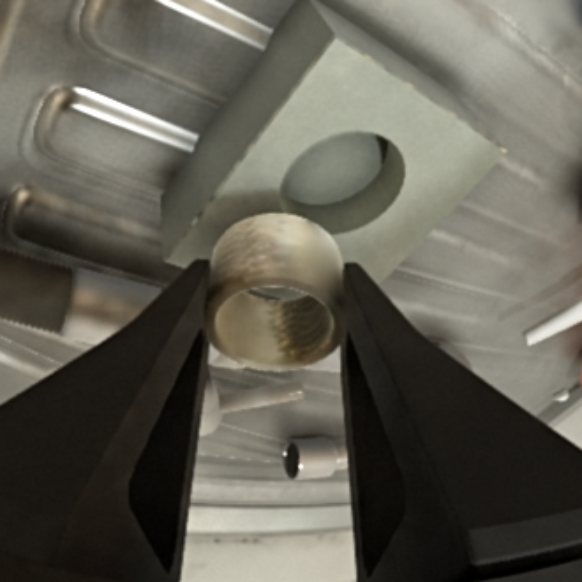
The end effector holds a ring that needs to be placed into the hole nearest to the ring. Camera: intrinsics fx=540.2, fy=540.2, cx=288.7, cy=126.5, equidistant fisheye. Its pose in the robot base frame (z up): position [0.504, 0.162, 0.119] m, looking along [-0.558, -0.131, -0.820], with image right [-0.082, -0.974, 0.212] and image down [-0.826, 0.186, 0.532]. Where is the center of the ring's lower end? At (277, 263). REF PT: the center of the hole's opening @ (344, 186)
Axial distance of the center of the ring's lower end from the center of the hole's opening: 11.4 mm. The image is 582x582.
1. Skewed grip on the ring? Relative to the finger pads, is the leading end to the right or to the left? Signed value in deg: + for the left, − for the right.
0
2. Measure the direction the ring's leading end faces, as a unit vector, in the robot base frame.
[-0.12, -0.21, -0.97]
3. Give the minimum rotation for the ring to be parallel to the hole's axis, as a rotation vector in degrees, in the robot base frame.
[12, -7, 0]
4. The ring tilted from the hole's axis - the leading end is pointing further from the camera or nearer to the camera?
further
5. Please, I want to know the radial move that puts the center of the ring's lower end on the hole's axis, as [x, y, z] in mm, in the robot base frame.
[8.6, -19.5, 0.0]
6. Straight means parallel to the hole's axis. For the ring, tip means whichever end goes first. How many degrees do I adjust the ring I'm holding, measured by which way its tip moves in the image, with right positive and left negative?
-11°
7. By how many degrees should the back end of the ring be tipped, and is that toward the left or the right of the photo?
11°, toward the right.
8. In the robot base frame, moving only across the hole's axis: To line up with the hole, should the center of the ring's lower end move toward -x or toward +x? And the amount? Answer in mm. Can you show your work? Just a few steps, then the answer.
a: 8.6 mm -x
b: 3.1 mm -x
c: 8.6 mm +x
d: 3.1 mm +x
Move to the right ≈ 20.8 mm, along [0.19, -0.98, 0.00]
Move further from the camera ≈ -4.7 mm, along [-0.98, -0.19, 0.00]
x: 20.8 × 0.19 + -4.7 × -0.98 = 8.6 mm
Answer: c
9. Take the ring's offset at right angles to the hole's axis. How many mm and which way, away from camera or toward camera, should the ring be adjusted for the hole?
4.7 mm toward the camera.
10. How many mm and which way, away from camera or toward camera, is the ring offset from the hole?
4.7 mm away from the camera.
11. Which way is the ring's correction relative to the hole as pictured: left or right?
Right
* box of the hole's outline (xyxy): [279, 131, 405, 234]
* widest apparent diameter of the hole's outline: 131 px
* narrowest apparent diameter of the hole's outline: 96 px
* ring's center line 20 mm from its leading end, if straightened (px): (296, 332)
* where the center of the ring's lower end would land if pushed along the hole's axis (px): (267, 229)
